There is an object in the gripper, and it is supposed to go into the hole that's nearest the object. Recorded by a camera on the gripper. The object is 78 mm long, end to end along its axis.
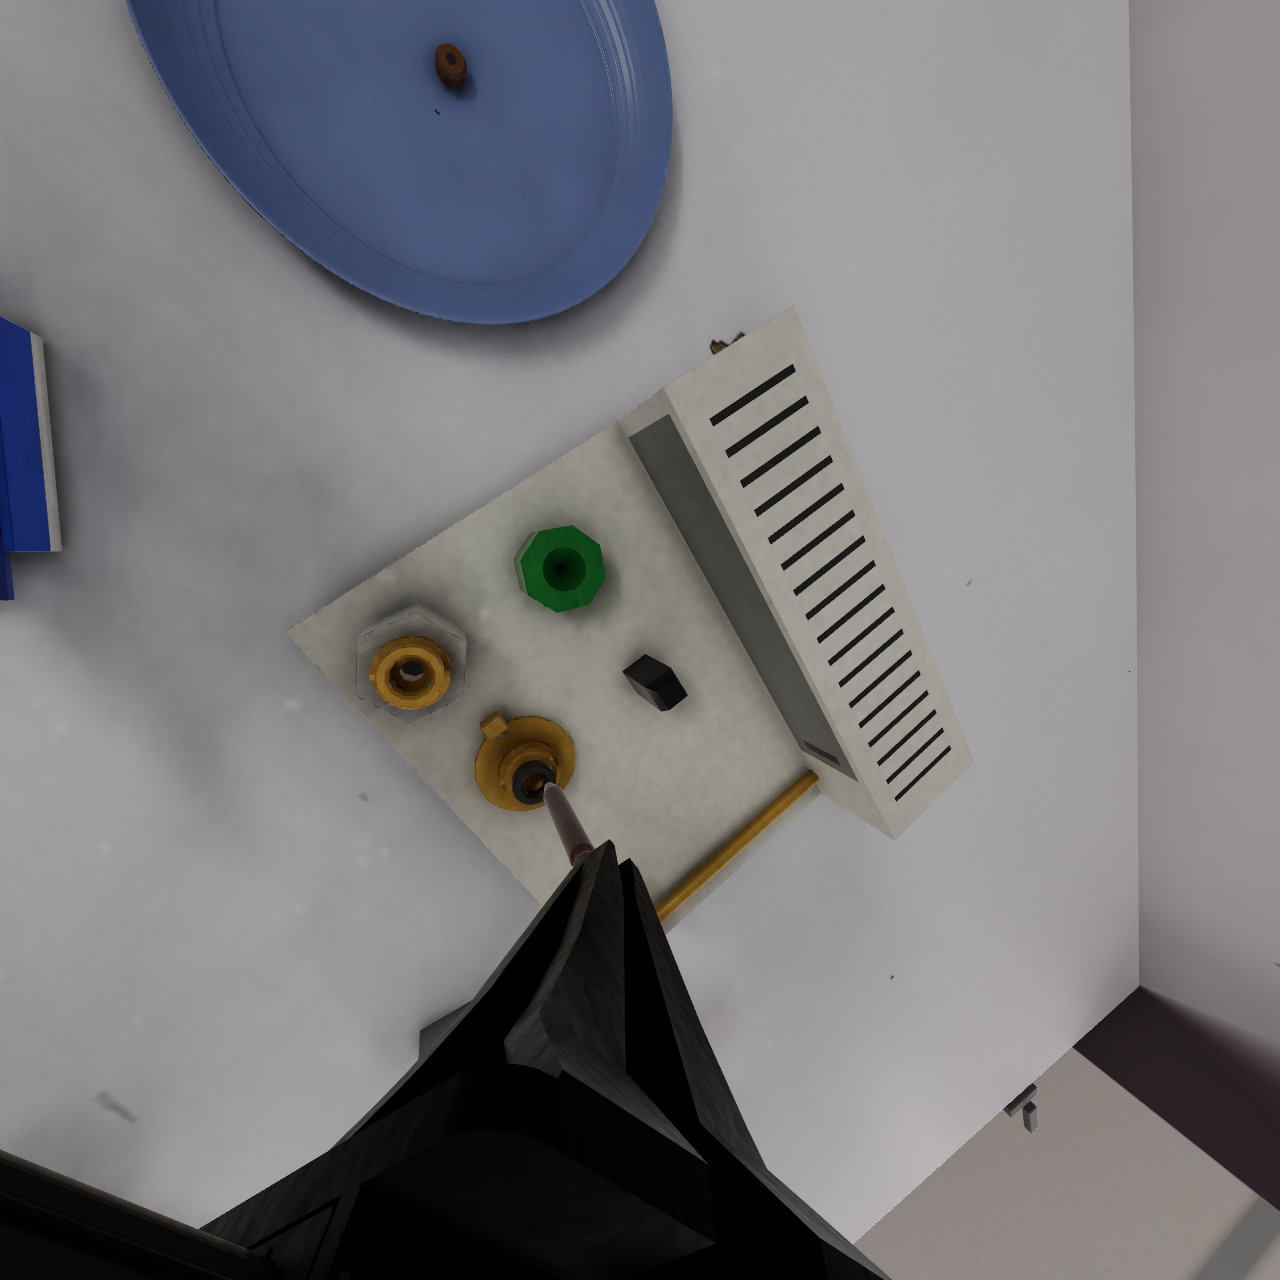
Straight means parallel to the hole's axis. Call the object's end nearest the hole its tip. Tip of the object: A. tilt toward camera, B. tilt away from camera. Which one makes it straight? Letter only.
A

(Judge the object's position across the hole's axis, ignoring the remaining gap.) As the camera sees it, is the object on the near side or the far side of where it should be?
the near side

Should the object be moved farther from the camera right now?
Yes

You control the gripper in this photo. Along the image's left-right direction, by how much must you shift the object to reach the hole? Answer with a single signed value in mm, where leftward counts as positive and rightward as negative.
+4.9 mm
